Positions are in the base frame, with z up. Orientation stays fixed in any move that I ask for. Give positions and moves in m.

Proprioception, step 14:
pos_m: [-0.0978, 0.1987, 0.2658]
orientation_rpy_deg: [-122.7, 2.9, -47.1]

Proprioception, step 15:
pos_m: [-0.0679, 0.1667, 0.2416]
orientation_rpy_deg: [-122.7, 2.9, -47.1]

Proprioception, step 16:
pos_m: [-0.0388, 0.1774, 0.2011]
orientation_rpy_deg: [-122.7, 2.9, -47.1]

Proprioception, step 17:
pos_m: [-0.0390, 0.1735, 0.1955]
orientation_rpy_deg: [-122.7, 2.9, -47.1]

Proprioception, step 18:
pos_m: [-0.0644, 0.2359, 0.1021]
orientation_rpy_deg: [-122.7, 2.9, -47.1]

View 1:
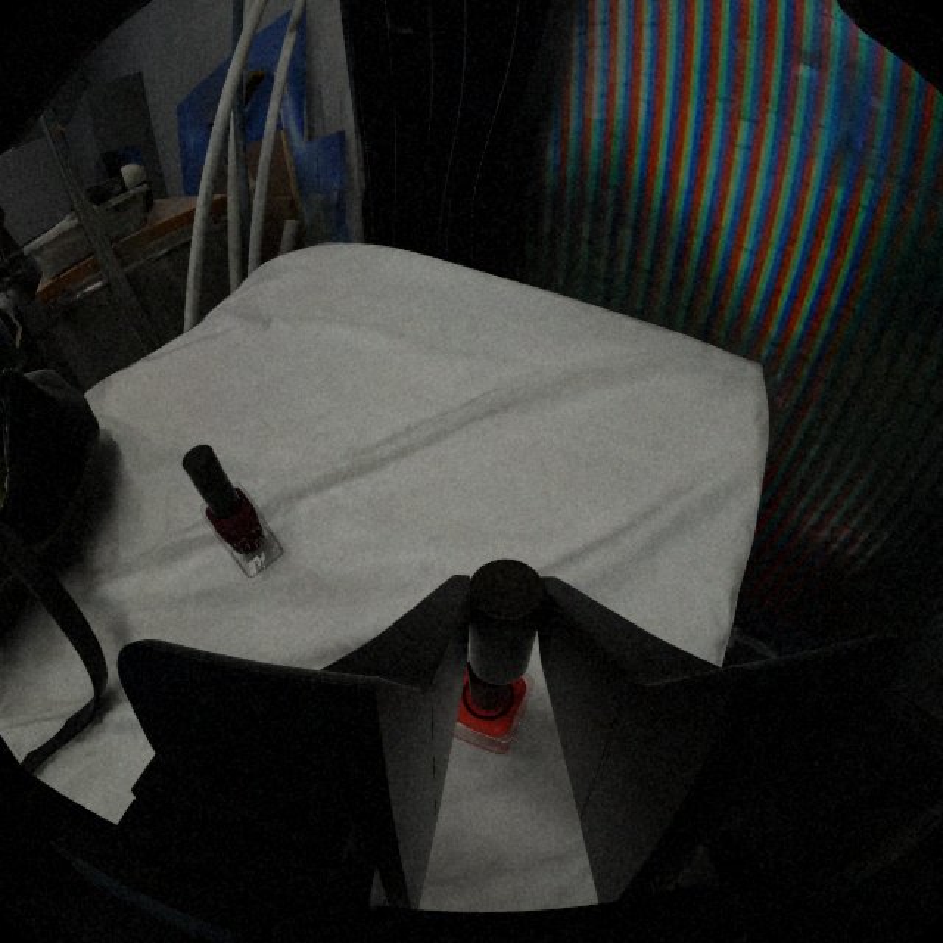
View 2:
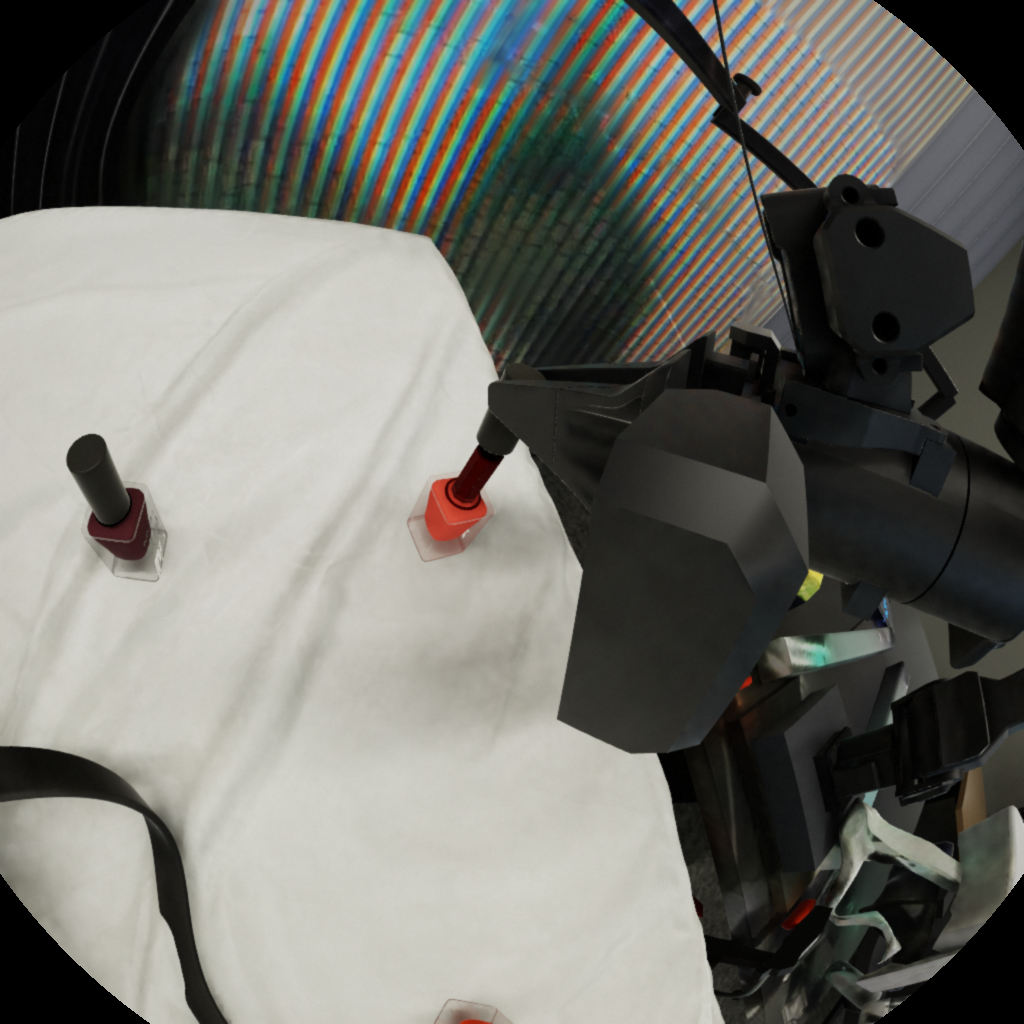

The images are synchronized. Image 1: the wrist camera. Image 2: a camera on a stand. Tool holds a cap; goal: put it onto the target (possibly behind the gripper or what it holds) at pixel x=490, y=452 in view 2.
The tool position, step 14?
[-0.0978, 0.1987, 0.2658]
